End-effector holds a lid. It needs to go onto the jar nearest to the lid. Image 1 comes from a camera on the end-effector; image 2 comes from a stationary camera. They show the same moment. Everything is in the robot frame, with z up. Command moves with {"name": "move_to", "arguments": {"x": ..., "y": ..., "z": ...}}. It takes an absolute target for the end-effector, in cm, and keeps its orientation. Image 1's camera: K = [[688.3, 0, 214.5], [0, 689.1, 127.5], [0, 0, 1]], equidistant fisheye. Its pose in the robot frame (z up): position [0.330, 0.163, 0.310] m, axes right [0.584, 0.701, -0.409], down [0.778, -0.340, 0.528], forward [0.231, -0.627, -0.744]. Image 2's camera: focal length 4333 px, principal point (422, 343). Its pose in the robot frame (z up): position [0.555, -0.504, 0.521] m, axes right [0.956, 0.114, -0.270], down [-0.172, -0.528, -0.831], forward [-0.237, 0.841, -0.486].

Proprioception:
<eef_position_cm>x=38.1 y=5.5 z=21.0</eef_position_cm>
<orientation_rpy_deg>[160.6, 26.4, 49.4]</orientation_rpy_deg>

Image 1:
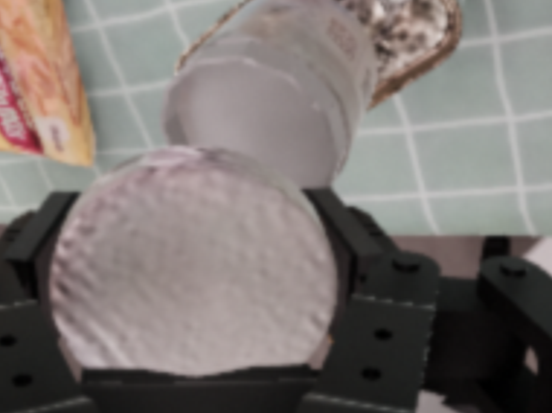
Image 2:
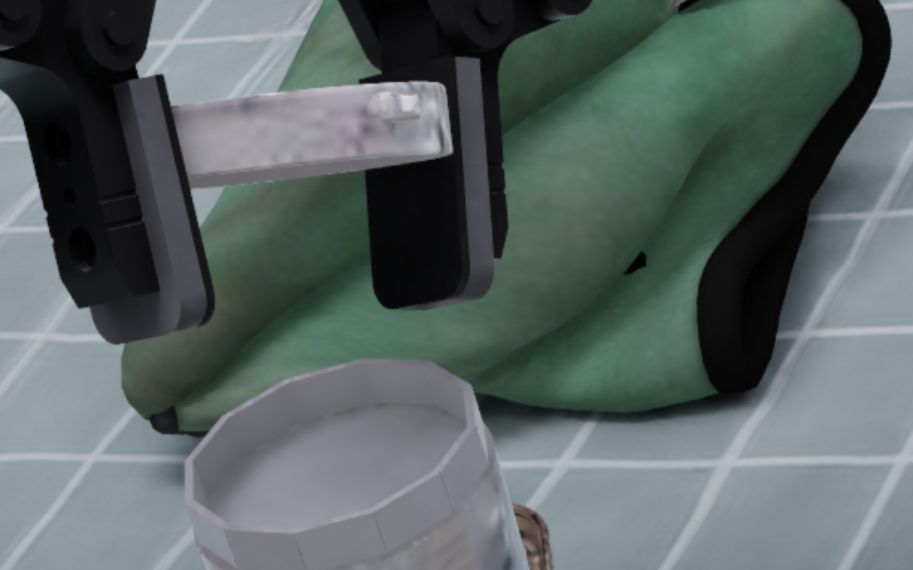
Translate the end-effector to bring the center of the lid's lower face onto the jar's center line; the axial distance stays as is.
{"name": "move_to", "arguments": {"x": 37.7, "y": 4.9, "z": 21.0}}
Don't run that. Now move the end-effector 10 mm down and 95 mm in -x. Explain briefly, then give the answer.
Now at x=38.1 y=5.5 z=21.0
Move by x=-9.5 y=0.0 z=-1.0
x: 38.1 - 9.5 = 28.6
y: 5.5 + 0.0 = 5.5
z: 21.0 - 1.0 = 20.0
Answer: {"name": "move_to", "arguments": {"x": 28.6, "y": 5.5, "z": 20.0}}
